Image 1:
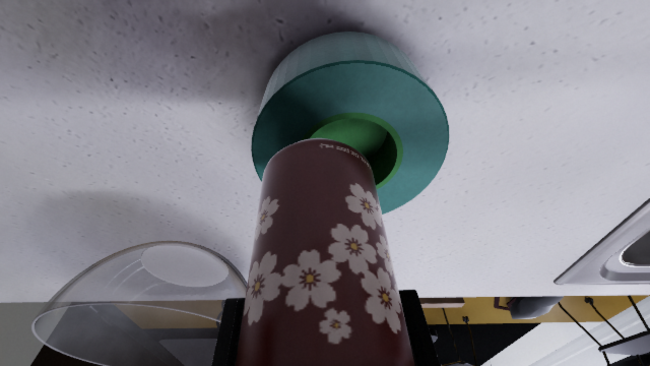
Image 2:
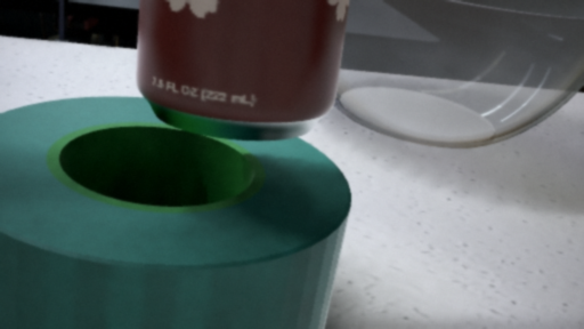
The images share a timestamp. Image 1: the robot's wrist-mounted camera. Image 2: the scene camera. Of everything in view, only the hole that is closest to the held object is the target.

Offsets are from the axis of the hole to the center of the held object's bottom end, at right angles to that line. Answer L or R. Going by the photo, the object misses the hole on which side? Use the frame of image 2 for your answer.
R
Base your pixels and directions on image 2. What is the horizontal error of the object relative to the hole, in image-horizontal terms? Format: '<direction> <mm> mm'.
right 20.4 mm
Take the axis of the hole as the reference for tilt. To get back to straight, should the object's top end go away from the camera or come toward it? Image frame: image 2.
Toward
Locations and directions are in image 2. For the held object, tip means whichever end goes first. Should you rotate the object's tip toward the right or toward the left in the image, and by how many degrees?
Toward the left, 2.2°
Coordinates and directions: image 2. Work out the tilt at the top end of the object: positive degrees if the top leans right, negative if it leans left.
-2.2°
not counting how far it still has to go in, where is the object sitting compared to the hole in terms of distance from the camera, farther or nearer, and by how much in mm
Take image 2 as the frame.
nearer, 4.5 mm
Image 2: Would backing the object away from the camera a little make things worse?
No
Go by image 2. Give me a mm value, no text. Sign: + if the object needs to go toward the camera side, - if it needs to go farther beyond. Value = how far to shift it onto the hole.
-4.5
